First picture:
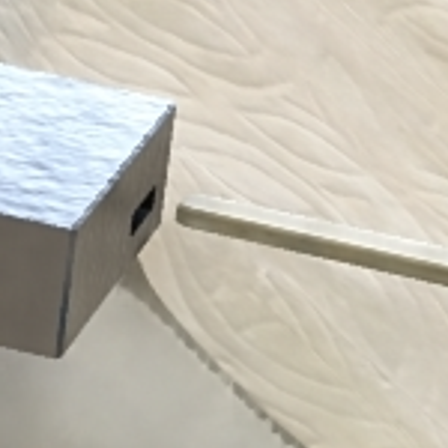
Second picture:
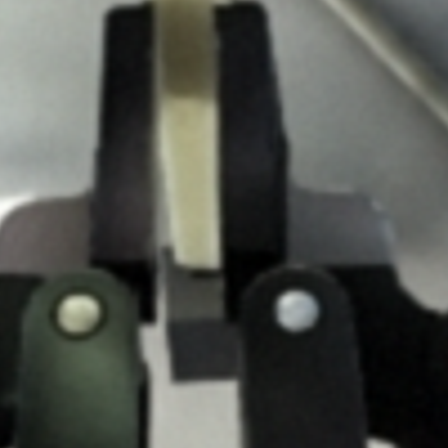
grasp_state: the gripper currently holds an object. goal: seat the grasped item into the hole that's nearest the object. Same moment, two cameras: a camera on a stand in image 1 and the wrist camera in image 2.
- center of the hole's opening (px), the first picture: [143, 211]
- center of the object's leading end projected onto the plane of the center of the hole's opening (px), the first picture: [151, 201]
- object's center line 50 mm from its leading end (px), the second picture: [195, 119]
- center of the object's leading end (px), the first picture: [180, 207]
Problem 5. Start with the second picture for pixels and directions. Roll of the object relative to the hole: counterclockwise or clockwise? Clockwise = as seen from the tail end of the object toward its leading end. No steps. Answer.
clockwise
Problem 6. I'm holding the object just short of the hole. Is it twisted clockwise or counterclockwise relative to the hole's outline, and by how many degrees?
Clockwise, 10 degrees.
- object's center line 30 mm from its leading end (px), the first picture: [425, 262]
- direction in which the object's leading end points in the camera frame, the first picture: [-0.96, -0.21, 0.17]
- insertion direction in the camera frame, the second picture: [0.01, 0.61, 0.79]
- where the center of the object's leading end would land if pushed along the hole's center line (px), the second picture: [199, 270]
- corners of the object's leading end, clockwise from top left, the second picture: [178, 254], [222, 259], [221, 271], [176, 266]
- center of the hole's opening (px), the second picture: [218, 270]
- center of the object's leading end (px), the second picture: [199, 262]
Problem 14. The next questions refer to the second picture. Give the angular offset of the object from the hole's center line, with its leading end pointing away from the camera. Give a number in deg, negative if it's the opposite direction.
0
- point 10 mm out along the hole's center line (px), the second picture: [218, 247]
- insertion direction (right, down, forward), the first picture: [-0.96, -0.21, 0.17]
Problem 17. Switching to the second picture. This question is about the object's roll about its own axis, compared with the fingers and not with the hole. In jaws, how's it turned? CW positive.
+8°
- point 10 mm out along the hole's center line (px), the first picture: [224, 229]
